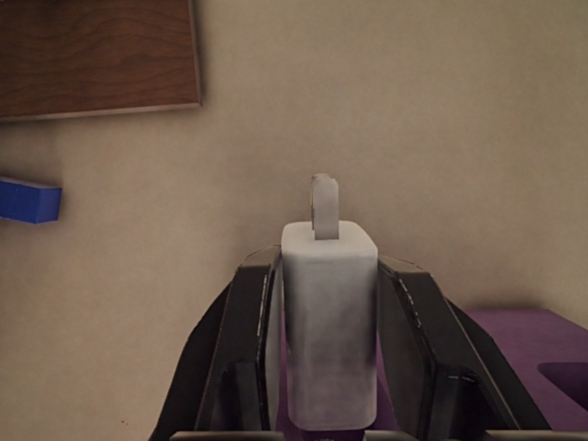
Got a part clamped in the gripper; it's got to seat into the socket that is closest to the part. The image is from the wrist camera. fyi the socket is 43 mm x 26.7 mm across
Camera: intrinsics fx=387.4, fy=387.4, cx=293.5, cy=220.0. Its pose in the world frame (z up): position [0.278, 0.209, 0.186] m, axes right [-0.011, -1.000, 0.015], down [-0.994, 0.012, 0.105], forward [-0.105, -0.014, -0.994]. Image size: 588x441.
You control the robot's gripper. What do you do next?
Swing the part's back end 5° further from the camera, pivoting on its leading end. Move the part 4 mm to the right. Then push it straight in.

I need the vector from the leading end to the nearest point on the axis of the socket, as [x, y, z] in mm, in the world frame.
[0.0, -4.5, 0.4]

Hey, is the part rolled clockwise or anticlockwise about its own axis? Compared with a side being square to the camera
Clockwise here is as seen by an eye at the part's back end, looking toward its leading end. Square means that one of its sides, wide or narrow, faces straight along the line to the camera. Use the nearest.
anticlockwise

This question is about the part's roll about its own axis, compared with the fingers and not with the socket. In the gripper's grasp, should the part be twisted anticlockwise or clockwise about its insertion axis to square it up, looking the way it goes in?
Clockwise

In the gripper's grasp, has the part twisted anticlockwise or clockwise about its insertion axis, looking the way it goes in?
Anticlockwise

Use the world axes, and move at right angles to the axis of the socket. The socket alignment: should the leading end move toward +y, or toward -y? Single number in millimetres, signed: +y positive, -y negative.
-4

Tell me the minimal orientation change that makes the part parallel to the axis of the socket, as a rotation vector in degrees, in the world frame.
[0, 5, -1]

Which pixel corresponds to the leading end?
[327, 383]

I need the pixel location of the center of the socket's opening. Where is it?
[342, 398]

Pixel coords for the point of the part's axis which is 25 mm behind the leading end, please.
[325, 303]

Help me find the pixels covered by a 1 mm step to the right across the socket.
3.4

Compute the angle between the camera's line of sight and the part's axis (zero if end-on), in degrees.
57

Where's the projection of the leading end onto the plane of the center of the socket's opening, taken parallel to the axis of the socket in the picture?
[327, 397]

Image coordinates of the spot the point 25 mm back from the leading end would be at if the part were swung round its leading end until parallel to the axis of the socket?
[327, 300]

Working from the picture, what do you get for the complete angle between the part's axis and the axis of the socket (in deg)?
5
